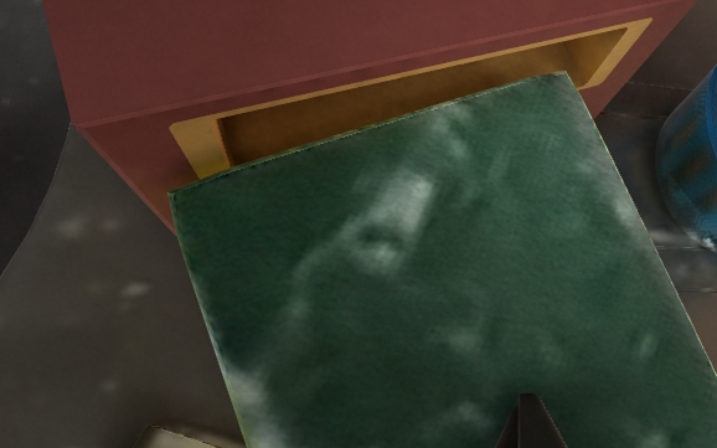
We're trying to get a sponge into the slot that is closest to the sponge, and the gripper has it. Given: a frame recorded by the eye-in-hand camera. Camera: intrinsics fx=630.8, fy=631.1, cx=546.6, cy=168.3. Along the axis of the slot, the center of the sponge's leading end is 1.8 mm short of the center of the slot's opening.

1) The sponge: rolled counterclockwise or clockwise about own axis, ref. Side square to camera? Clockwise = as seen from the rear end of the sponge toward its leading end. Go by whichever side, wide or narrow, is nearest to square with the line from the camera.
Clockwise

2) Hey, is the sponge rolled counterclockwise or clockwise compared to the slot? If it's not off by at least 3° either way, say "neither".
neither

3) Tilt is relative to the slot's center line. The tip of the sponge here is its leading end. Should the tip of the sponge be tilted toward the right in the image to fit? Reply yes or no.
yes

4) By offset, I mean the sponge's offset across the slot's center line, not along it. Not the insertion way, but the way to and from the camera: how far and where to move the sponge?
6.3 mm closer to the camera

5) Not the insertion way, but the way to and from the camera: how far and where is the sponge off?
6.3 mm too far from the camera
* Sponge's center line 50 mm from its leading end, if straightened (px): (476, 389)
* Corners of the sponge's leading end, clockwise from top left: (162, 183), (565, 63), (533, 110), (197, 220)
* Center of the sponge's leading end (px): (385, 139)
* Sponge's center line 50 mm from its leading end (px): (485, 384)
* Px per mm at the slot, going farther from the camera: 2.0
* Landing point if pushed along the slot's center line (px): (382, 131)

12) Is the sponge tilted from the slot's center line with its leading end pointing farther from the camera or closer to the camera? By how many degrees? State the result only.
Closer, 2.1°

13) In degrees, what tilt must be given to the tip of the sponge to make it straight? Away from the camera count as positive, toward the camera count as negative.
+2.1°
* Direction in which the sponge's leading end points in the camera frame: [-0.41, -0.90, 0.18]

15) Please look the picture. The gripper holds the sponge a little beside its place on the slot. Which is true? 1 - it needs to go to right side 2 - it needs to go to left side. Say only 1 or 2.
1

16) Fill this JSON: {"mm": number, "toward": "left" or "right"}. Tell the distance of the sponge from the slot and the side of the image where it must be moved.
{"mm": 12.0, "toward": "right"}
